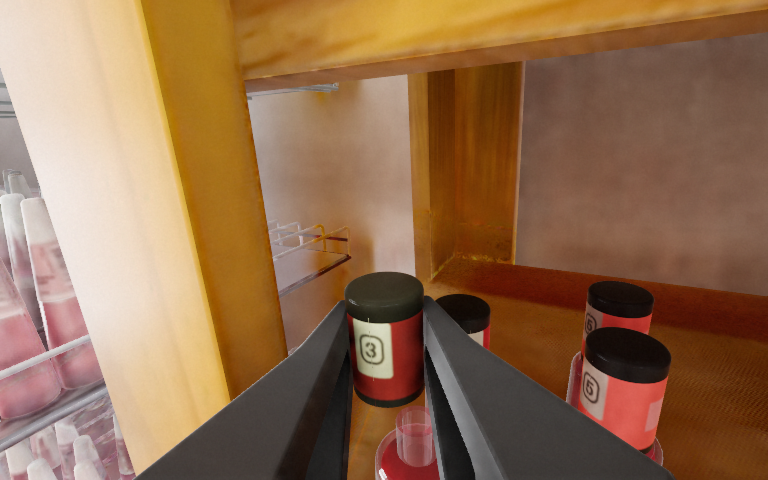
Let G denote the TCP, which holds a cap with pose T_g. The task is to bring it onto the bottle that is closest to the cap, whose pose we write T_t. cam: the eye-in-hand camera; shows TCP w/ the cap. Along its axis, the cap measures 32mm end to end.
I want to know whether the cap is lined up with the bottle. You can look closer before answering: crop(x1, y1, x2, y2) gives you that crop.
crop(250, 210, 520, 480)
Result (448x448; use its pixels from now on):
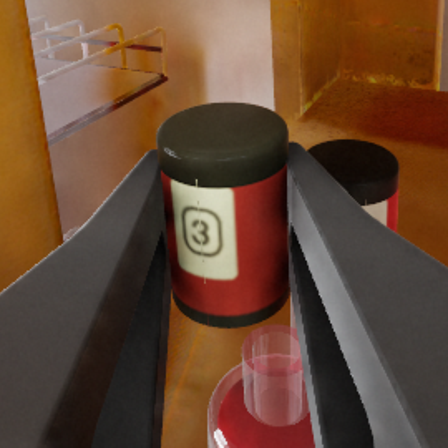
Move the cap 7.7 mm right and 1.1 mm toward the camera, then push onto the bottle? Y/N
Yes. It's already straight, so go ahead.
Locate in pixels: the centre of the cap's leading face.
(231, 285)
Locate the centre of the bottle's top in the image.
(276, 349)
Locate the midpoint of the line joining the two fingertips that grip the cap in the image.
(225, 172)
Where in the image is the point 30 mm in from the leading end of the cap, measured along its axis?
(222, 135)
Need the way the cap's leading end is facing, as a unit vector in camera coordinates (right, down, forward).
[0.05, 0.95, 0.31]
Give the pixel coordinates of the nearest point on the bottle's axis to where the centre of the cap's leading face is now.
(274, 287)
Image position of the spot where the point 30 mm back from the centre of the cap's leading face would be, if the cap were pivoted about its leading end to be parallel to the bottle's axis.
(222, 135)
